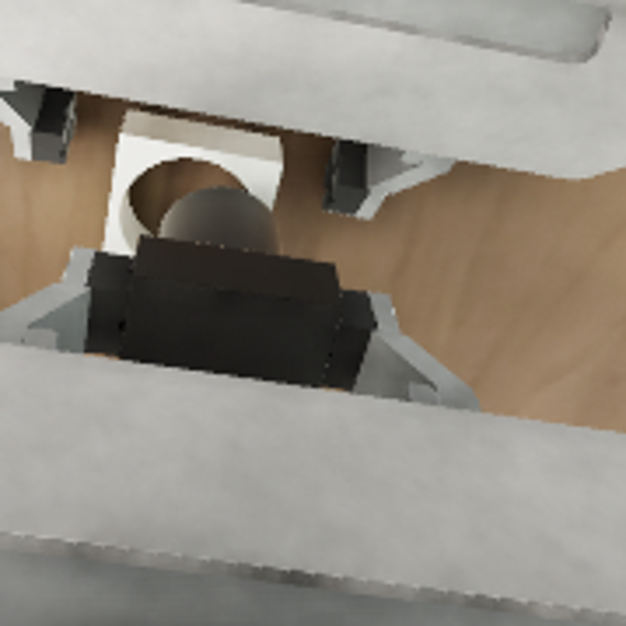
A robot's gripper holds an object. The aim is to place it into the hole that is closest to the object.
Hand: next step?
Shift the object 0.0099 m left and 0.0037 m closer to the camera. Then guide it straight in.
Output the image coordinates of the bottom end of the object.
(220, 239)
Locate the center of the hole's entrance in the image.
(188, 220)
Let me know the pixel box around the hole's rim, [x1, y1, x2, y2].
[120, 157, 256, 278]
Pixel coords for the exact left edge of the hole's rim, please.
(119, 215)
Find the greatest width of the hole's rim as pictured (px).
137
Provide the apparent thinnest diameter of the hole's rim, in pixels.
120
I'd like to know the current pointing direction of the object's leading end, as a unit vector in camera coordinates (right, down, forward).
[0.03, -0.50, 0.86]
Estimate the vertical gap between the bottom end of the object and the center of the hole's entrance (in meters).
0.0033
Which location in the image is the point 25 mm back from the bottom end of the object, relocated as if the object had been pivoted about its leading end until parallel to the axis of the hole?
(218, 285)
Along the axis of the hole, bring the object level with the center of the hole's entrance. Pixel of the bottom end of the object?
(220, 233)
